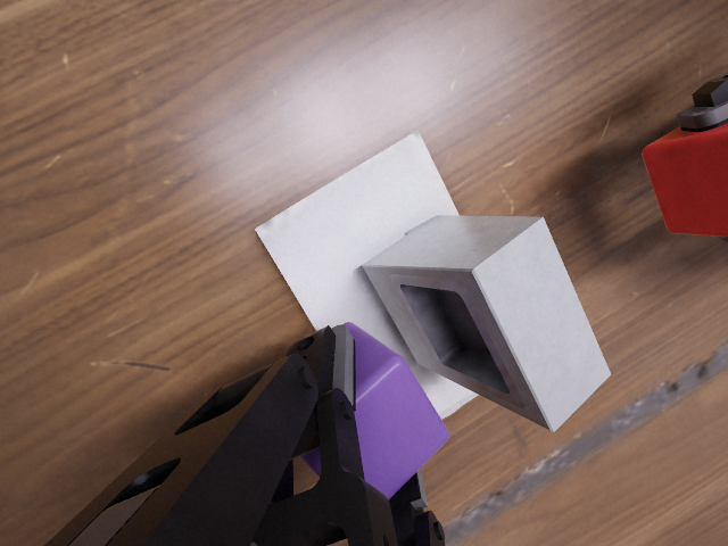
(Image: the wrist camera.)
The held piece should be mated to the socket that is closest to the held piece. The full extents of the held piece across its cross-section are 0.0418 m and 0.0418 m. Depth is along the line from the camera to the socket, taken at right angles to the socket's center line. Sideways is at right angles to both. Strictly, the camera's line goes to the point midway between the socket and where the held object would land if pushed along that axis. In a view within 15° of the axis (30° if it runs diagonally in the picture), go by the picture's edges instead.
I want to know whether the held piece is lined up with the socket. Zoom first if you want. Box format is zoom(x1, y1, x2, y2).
zoom(200, 176, 570, 546)
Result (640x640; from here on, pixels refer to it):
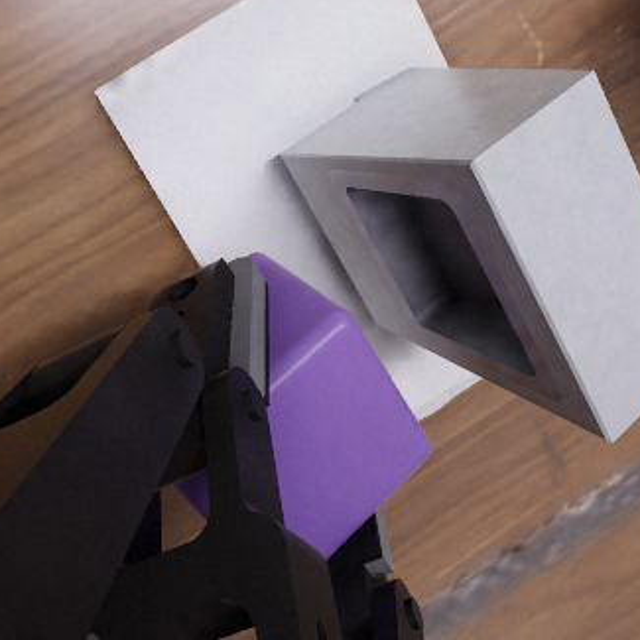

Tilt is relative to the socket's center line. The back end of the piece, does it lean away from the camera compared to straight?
Yes

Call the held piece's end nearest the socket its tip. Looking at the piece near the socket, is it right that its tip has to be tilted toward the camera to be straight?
No

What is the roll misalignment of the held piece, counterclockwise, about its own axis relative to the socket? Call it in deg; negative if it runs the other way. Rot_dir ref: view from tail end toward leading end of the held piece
-9.9

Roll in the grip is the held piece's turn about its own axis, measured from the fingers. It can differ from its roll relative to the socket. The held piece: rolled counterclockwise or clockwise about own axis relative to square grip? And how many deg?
clockwise, 0.8 deg

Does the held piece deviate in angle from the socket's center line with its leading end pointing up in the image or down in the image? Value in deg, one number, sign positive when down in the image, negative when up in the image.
-3.4

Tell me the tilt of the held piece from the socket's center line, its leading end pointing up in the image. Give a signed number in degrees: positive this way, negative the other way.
3.4
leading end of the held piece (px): (342, 340)
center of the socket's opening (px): (431, 273)
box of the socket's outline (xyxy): [342, 186, 540, 380]
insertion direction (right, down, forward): [0.79, -0.53, 0.30]
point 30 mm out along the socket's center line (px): (329, 354)
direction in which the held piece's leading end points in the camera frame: [0.76, -0.59, 0.27]
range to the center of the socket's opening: 15.7 cm
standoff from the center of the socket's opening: 25.8 mm
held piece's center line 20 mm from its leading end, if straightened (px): (268, 399)
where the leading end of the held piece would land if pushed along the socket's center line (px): (429, 271)
